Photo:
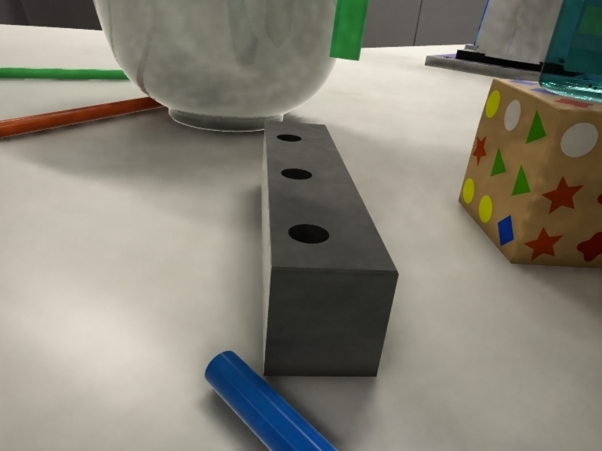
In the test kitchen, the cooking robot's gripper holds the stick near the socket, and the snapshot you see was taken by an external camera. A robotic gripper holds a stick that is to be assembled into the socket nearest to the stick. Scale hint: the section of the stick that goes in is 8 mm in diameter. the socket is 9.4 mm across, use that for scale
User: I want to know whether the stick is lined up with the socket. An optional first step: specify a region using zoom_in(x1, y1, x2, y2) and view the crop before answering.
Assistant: zoom_in(180, 0, 450, 270)
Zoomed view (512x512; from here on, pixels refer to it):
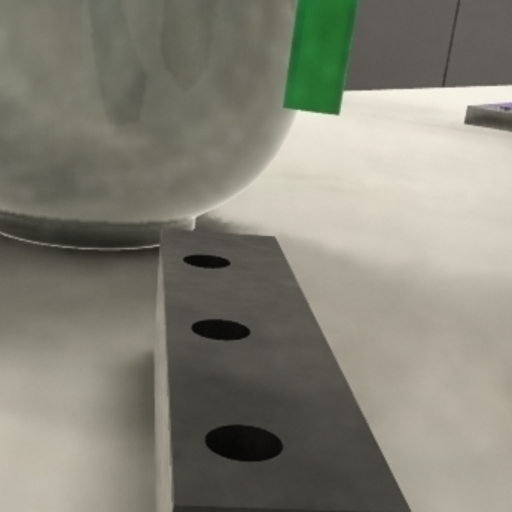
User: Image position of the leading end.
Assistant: (311, 111)
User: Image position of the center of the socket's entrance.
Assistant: (220, 329)
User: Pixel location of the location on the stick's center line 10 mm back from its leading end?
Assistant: (322, 34)
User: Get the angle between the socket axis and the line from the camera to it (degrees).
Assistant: 70°
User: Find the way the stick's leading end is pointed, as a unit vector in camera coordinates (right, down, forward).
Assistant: [-0.13, 0.92, 0.37]
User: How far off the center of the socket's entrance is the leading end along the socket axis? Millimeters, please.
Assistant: 33.9 mm
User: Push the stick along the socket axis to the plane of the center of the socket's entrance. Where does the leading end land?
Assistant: (282, 336)
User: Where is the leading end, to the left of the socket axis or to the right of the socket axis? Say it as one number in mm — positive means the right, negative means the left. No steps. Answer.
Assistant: 9.9
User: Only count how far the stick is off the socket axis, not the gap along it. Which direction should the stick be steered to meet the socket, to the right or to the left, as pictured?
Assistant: It should be steered to the left.
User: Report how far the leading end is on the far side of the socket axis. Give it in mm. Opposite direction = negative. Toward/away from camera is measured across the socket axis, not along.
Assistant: -0.3
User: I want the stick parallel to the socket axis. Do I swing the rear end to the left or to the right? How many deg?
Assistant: Left, 2°
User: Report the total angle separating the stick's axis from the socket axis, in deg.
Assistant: 5°
